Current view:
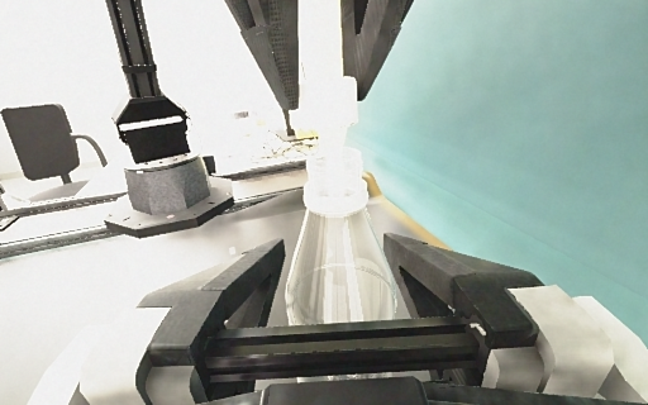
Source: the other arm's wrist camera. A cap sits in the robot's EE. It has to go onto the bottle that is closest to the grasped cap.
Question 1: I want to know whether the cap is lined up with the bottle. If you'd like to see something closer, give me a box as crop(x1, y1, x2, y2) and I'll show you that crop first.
crop(240, 70, 370, 200)
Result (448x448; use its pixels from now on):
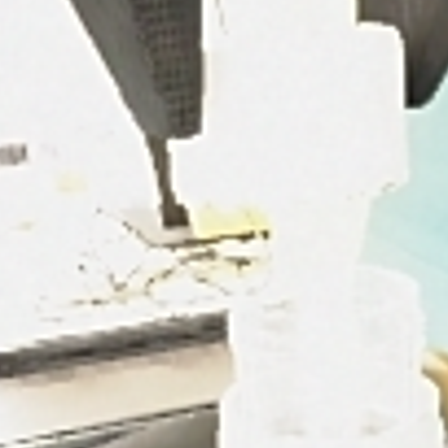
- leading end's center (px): (290, 185)
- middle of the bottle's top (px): (324, 290)
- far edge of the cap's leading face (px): (291, 166)
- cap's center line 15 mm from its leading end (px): (281, 64)
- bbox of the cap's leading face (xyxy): [174, 164, 408, 211]
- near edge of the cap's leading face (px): (290, 209)
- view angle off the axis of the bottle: 73°
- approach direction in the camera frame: [0.06, 0.89, 0.44]
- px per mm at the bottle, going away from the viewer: 2.2
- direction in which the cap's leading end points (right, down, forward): [0.08, 0.90, 0.43]
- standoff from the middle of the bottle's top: 13.6 mm
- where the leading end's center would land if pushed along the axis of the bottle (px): (296, 286)
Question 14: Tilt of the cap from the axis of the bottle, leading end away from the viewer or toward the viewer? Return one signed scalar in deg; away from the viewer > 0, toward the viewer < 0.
-1
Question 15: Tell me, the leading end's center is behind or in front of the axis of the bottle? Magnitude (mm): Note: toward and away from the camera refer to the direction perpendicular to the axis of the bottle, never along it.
behind, 2.7 mm
